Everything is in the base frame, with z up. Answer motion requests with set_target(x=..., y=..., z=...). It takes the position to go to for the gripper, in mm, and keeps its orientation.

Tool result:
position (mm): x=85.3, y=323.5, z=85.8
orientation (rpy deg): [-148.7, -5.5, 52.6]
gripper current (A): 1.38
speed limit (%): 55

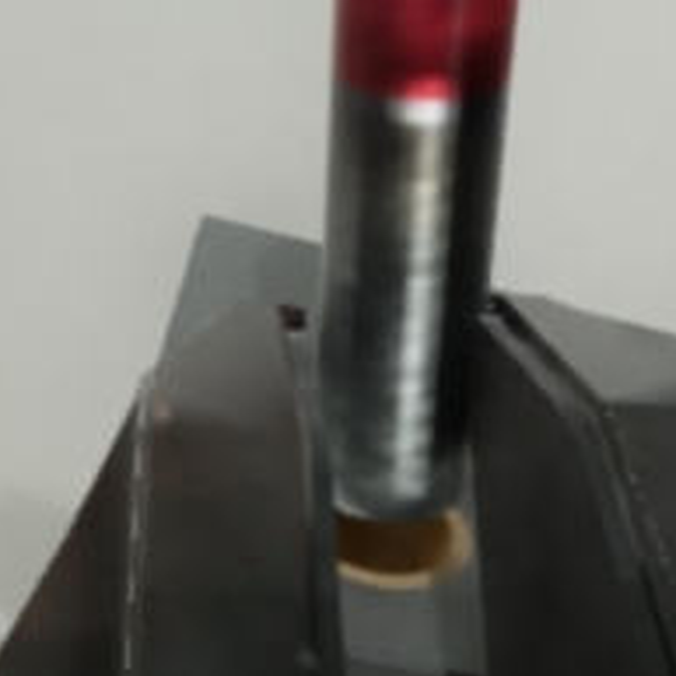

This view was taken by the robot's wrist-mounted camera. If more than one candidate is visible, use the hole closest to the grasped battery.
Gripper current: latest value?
1.38 A

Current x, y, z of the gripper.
x=85.3, y=323.5, z=85.8
